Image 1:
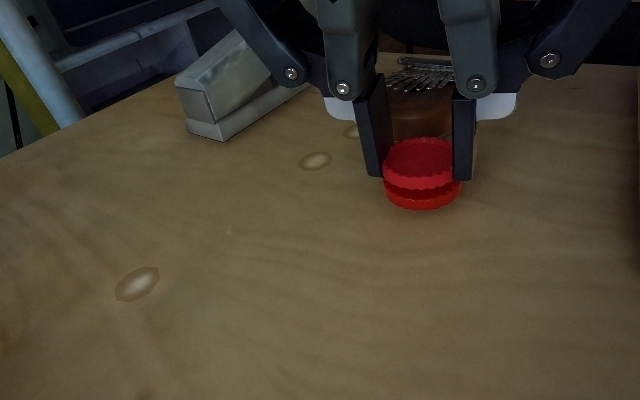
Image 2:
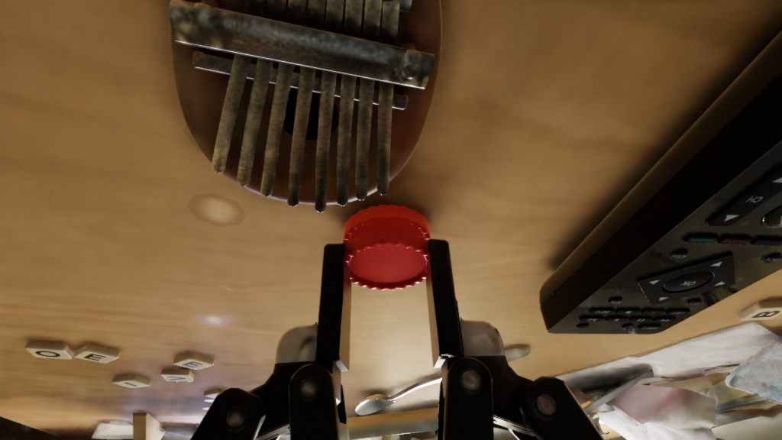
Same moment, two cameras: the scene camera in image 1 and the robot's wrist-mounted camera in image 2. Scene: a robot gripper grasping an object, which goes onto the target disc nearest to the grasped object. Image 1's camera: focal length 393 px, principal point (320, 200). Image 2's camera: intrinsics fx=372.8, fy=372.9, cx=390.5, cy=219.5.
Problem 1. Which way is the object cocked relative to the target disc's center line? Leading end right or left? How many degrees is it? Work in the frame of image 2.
right, 1°
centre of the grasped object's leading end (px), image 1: (420, 168)
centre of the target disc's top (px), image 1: (421, 176)
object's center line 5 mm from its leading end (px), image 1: (420, 157)
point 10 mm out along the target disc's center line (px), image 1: (420, 155)
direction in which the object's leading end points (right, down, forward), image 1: [0.19, 0.79, 0.58]
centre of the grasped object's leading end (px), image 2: (387, 254)
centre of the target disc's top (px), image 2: (386, 244)
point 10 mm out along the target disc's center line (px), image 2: (387, 268)
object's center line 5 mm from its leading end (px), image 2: (387, 266)
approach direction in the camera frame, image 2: [-0.04, -0.80, 0.60]
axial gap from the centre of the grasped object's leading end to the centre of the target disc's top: 0.0042 m
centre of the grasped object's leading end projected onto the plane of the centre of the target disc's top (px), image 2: (387, 244)
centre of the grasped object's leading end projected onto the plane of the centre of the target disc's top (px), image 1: (421, 176)
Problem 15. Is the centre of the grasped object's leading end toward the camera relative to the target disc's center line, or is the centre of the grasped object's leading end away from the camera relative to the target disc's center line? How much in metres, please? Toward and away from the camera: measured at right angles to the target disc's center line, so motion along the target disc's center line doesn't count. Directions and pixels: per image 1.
toward, 0.0003 m
